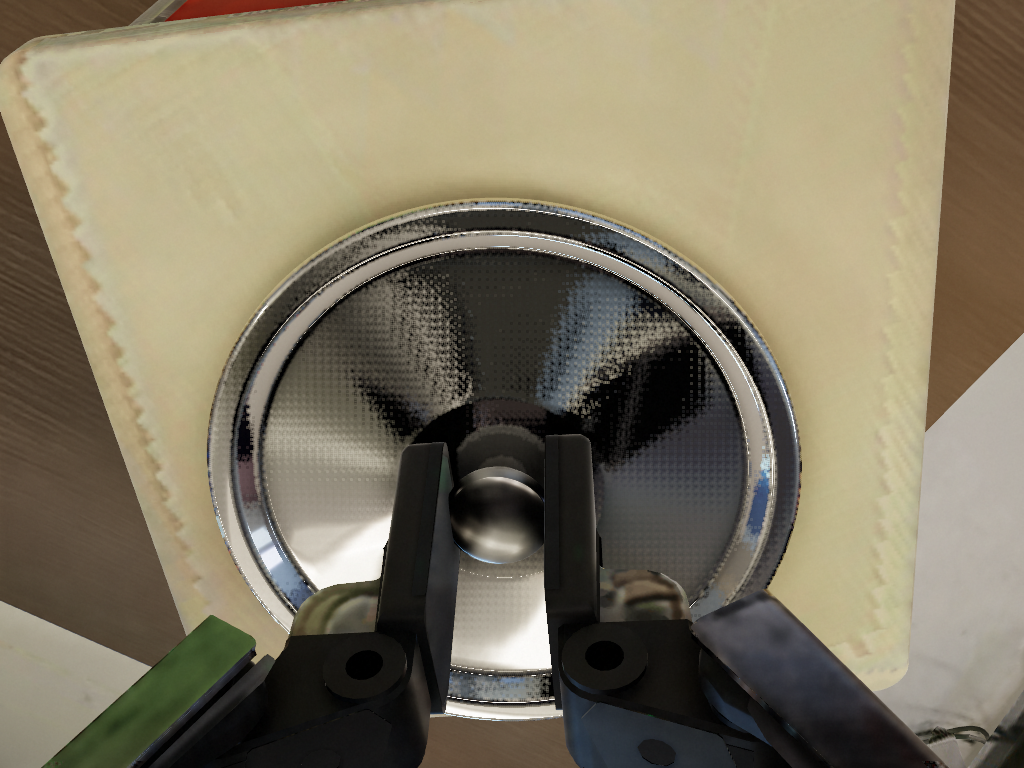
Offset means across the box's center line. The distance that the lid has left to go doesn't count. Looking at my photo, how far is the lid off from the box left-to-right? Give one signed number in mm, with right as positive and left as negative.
-1 mm

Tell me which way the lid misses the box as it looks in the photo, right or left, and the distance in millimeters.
Left, 1 millimeter

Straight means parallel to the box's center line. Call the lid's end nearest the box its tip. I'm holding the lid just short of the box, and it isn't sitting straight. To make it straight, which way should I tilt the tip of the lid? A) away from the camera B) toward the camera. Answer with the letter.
B
